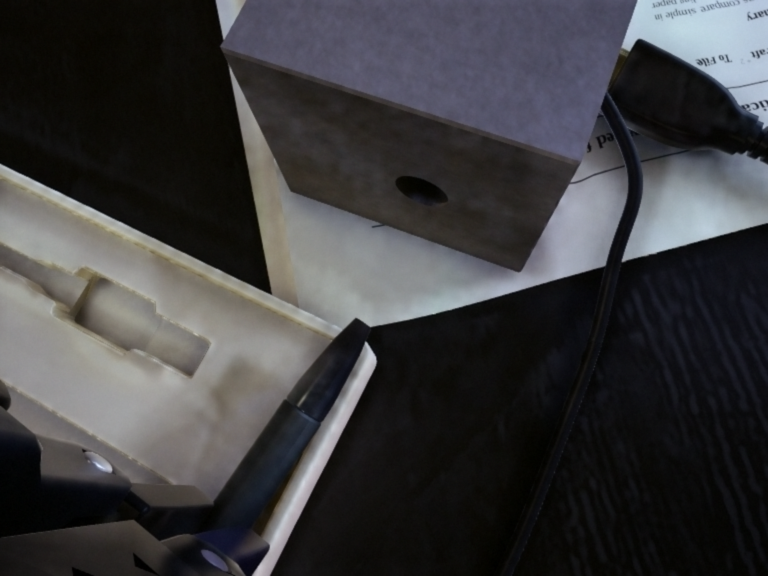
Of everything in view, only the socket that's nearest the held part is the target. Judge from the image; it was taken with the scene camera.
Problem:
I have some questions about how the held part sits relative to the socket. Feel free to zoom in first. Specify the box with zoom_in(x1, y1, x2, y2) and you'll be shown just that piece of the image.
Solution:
zoom_in(190, 130, 610, 550)
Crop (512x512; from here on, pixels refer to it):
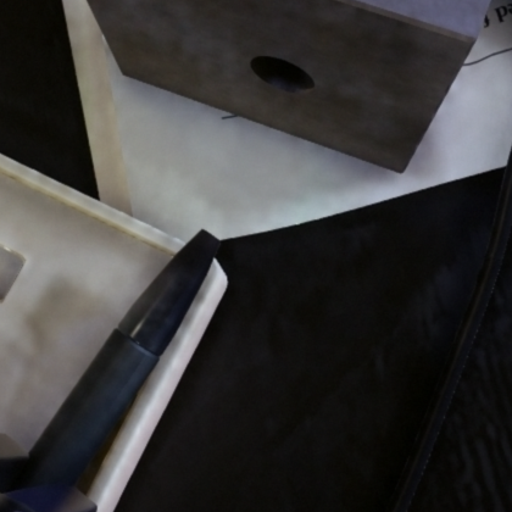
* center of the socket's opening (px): (282, 75)
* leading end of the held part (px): (211, 235)
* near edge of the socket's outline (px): (288, 61)
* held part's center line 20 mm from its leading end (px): (143, 334)
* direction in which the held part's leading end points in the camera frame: [0.56, -0.82, 0.13]

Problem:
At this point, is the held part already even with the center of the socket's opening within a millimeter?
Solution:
no
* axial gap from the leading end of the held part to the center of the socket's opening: 32.7 mm
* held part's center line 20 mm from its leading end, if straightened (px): (164, 346)
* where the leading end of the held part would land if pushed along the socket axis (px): (280, 70)

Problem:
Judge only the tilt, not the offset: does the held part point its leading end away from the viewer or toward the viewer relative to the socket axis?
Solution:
toward

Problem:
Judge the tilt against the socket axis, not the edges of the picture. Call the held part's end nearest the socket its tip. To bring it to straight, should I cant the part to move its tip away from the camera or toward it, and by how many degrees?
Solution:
Tip away from the camera, 6°

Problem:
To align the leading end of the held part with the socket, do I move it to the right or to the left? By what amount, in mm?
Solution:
0.6 mm right

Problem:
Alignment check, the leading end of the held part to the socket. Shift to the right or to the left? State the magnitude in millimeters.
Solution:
0.6 mm right

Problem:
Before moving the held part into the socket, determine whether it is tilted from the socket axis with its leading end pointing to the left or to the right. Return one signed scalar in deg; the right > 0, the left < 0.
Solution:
+12
